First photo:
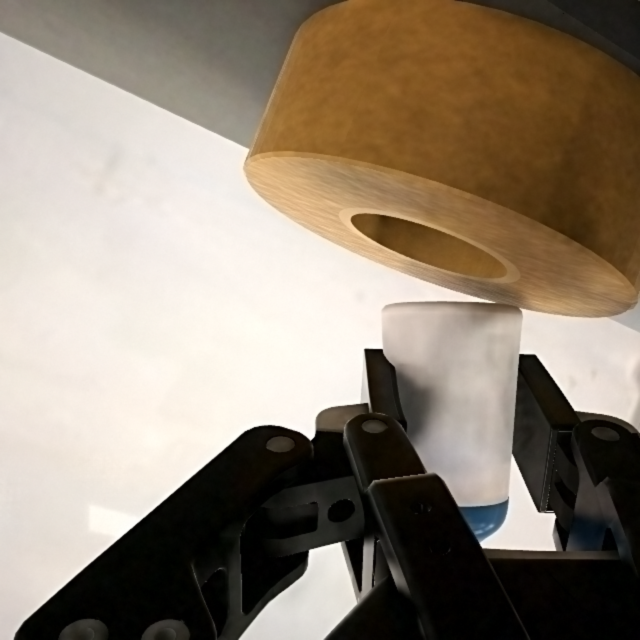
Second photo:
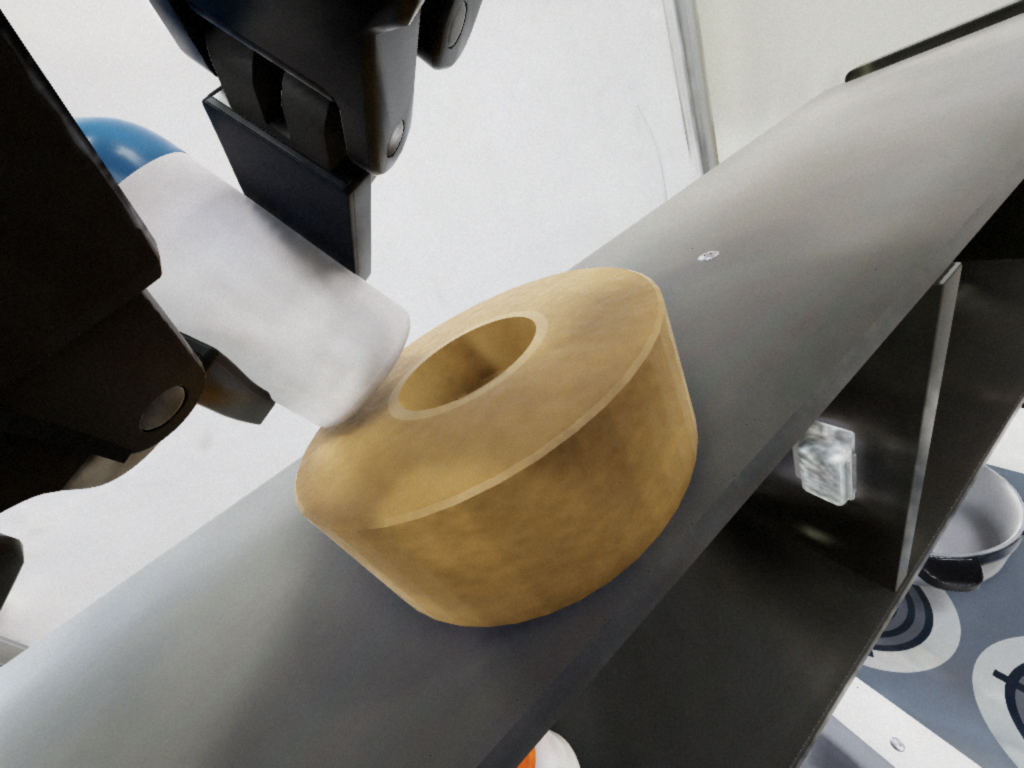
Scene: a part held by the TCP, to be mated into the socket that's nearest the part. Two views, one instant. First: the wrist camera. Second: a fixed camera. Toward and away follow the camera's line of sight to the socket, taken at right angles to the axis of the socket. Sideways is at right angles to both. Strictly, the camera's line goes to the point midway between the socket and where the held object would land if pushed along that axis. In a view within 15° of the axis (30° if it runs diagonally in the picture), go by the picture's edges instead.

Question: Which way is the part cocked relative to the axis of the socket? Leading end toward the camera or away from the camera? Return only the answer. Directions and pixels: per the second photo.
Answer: Away

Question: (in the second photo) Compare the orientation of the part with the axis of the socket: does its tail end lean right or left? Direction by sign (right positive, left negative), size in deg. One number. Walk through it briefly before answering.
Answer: Leading end at [367, 367]
30 mm back along its center line: [235, 284]
If it were straight, that would be at [276, 252]
The difference has a component of 50.3 px left
At about 5.29 px/mm, that's 50.3 / 5.29 = 9.5 mm
Its tail end leans asin(9.5 / 30) = 18° that way, so its leading end points right
Final answer: -18

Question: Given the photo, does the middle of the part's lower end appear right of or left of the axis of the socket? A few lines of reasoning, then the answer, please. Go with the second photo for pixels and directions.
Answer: Leading end at [367, 367], socket at [465, 358]
Gap along the axis ≈ 6.8 mm
Pushed straight in, it lands at [384, 388]
Its miss has a component of 83.7 px left
Scale that way ≈ 4.18 px/mm
Offset = 83.7 / 4.18 = 20.0 mm
Final answer: Left

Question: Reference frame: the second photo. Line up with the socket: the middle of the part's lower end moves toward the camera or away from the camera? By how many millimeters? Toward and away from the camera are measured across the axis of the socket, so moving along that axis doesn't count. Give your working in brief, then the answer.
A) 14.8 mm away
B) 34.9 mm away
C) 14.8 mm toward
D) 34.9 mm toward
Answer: The second photo: leading end at [367, 367], socket at [465, 358]
The first photo: leading end at [450, 305], socket at [427, 247]
Let g be the gap along the axis, d the offset away from the second photo's camera, and s the offset to the right in the second photo
s ≈ -20.0 mm
In the second photo it looks 10.5 mm out along the axis: 0.94 g + 0.33 d + 0.04 s = 10.5
In the first photo it looks 10.5 mm across the axis (right is positive): -0.48 d - 0.88 s = 10.5
Solving: g = 6.8 mm, d = 14.8 mm
Final answer: C

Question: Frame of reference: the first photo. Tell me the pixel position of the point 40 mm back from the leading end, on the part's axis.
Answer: [447, 467]

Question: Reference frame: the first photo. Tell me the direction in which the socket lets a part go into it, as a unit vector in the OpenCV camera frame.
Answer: [0.36, -0.93, 0.05]

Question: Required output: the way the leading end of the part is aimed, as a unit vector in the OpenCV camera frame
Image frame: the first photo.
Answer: [0.02, -1.00, 0.04]

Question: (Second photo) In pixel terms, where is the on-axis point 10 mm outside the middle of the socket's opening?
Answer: [442, 321]

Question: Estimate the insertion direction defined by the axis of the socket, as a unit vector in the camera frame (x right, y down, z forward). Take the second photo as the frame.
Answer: [0.44, 0.77, 0.46]

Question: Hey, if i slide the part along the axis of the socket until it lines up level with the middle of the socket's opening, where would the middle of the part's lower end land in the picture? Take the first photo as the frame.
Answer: [459, 280]

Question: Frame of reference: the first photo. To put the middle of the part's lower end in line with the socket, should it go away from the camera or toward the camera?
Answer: Toward

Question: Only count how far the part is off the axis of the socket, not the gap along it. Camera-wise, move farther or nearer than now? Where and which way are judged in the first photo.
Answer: Nearer

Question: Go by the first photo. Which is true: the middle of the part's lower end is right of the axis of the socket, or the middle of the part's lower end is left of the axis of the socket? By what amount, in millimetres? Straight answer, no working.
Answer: Right, 9.7 mm

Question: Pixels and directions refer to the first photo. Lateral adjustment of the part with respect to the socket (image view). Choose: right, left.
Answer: Left
